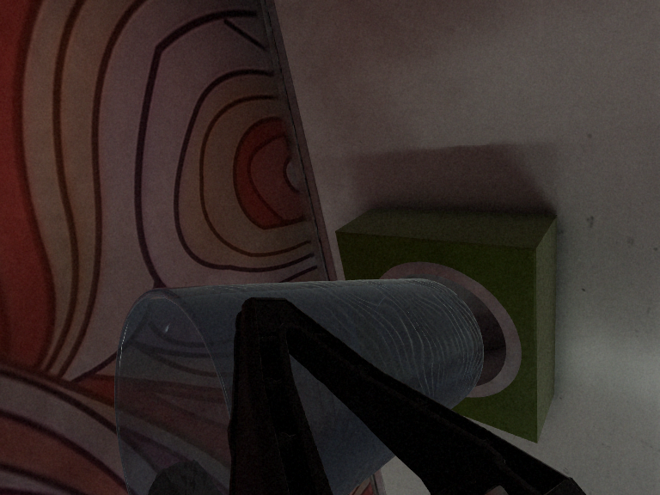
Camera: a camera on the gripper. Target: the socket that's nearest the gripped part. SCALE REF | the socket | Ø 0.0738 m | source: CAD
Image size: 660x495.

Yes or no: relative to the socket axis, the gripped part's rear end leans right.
No

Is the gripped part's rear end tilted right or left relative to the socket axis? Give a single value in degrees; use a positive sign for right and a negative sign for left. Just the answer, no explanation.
-16

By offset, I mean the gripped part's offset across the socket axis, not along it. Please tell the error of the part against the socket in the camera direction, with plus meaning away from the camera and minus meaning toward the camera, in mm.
-2 mm

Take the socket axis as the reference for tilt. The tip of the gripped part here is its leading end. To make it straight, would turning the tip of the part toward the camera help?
Yes

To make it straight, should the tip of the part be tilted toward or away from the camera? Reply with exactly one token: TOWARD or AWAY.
TOWARD
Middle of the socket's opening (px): [437, 332]
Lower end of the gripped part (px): [423, 340]
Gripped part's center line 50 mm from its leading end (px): [364, 362]
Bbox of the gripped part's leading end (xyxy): [373, 278, 484, 404]
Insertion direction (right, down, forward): [0.61, -0.41, 0.67]
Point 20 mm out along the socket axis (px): [421, 353]
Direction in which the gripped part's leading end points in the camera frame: [0.69, -0.02, 0.72]
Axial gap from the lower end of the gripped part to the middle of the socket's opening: 14 mm
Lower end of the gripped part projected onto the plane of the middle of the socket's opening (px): [434, 326]
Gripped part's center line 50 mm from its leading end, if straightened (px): [372, 404]
